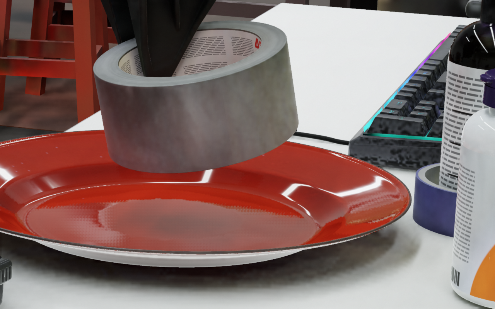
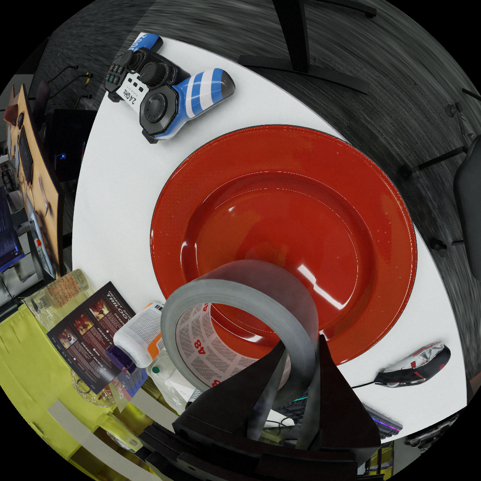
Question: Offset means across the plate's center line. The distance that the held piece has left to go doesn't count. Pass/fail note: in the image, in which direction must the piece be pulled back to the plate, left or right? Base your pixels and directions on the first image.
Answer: Left
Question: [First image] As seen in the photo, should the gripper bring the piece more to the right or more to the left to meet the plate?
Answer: It should bring it more to the left.
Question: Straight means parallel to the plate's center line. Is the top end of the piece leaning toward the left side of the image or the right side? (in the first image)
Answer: Left side
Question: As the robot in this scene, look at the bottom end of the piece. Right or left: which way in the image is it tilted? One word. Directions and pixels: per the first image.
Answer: right
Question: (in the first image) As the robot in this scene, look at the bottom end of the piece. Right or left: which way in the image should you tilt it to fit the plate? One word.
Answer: left
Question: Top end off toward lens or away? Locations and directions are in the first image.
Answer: toward
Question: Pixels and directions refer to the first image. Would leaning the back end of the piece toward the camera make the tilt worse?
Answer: Yes
